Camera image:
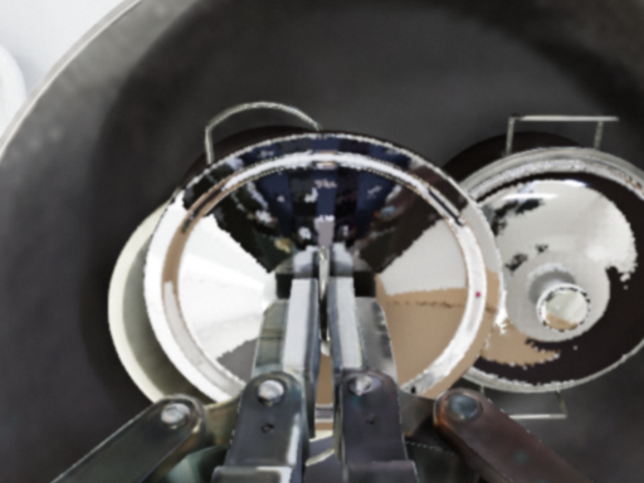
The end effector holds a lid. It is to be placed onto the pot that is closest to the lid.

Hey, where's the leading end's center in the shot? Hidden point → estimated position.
[324, 294]
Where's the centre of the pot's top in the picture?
[268, 323]
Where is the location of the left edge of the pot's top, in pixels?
[106, 311]
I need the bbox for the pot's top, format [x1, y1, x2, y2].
[108, 175, 425, 446]
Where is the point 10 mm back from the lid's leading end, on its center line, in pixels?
[323, 316]
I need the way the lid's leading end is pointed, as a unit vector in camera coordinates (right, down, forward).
[-0.02, -0.44, 0.90]
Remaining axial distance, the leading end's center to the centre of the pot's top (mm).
11.4 mm
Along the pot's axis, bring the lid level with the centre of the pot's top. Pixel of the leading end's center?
[324, 274]
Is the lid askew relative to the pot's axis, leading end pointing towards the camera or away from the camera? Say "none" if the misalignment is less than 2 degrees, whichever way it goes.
Towards
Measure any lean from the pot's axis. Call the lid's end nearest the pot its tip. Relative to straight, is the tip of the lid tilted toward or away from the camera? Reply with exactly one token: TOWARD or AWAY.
TOWARD
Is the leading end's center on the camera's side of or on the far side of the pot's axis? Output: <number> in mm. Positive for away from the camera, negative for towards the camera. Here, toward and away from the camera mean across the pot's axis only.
-18.5
